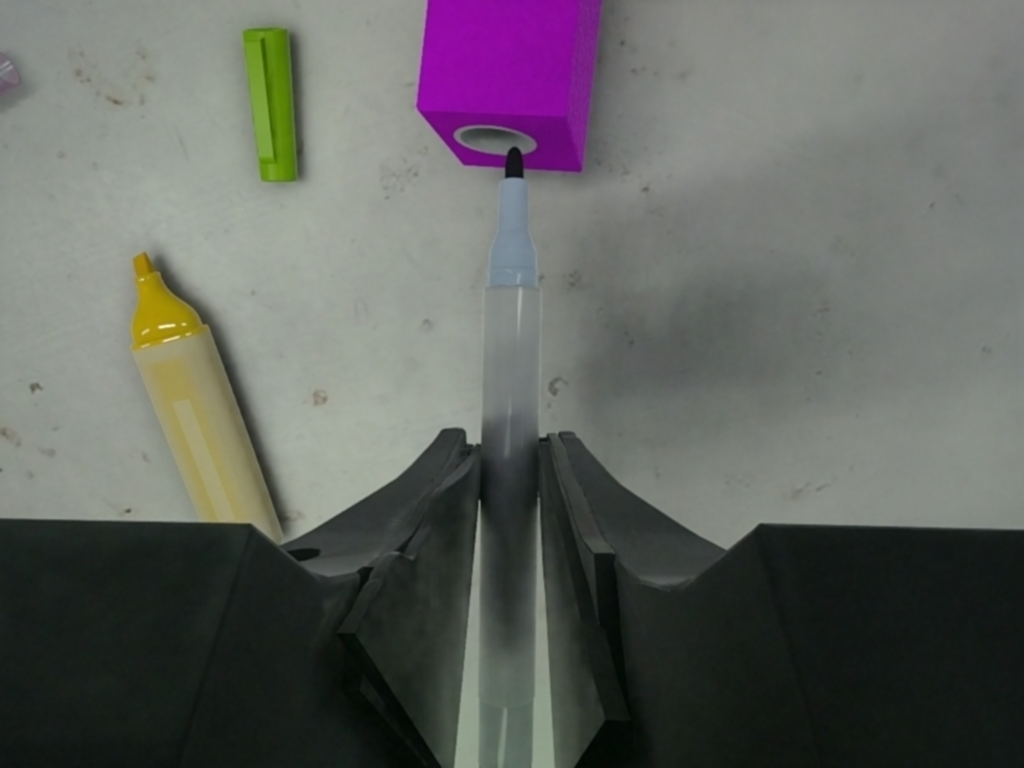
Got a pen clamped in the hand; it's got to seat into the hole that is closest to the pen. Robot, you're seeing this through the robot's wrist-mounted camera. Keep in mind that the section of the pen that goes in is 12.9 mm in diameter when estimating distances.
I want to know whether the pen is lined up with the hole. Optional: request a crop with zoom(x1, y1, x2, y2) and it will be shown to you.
zoom(310, 70, 610, 370)
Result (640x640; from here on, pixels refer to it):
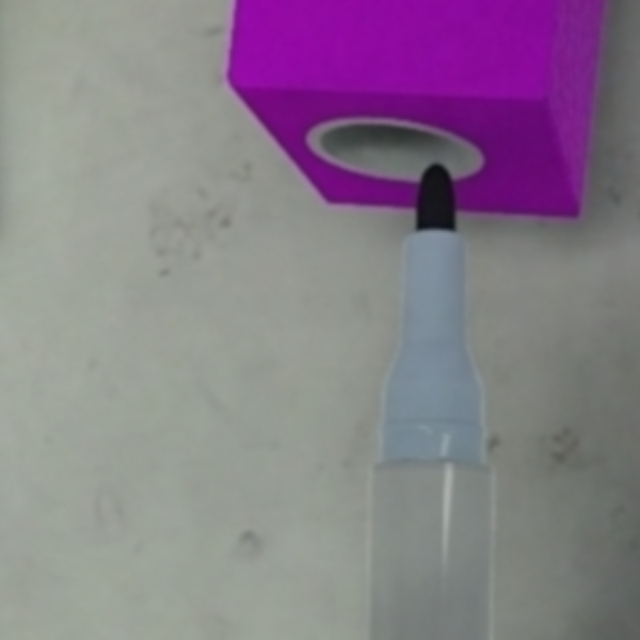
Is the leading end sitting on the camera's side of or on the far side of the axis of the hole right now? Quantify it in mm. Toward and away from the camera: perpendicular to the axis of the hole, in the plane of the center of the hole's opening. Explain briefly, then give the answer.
Leading end at (436, 164), hole at (395, 151)
Gap along the axis ≈ 1.9 mm
Pushed straight in, it lands at (438, 145)
Its miss has a component of 12.0 px towards the camera
Scale that way ≈ 3.17 px/mm
Offset = 12.0 / 3.17 = 3.8 mm
Answer: 3.8 mm to the camera's side
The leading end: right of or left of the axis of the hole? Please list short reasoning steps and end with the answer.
Leading end at (436, 164), hole at (395, 151)
Gap along the axis ≈ 1.9 mm
Pushed straight in, it lands at (438, 145)
Its miss has a component of 42.4 px right
Scale that way ≈ 9.61 px/mm
Offset = 42.4 / 9.61 = 4.4 mm
Answer: Right
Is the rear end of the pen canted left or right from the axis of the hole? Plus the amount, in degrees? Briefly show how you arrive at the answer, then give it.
Leading end at (436, 164)
30 mm back along its center line: (432, 456)
If it were straight, that would be at (403, 454)
The difference has a component of 28.5 px right
At about 9.65 px/mm, that's 28.5 / 9.65 = 3.0 mm
Its rear end leans asin(3.0 / 30) = 6° that way, so its leading end points left
Answer: 6 degrees right
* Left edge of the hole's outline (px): (319, 141)
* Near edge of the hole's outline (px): (397, 125)
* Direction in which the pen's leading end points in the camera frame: [0.02, -1.00, -0.03]
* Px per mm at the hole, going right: 9.5
